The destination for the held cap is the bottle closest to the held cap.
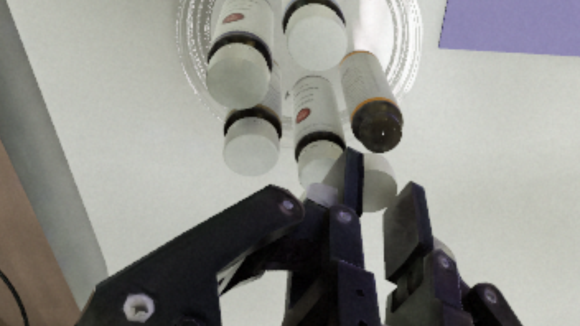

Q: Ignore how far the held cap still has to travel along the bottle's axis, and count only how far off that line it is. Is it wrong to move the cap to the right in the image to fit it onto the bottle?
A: No
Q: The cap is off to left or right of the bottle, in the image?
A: Left
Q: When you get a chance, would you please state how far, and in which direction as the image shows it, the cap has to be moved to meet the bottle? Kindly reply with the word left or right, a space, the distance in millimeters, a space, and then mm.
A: right 10.2 mm
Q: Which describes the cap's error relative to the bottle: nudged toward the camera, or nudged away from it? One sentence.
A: It's nudged away from the camera.
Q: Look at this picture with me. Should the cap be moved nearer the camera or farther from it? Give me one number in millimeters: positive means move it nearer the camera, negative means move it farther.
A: +6.3 mm
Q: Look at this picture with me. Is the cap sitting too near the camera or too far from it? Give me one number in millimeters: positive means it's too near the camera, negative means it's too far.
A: -6.3 mm
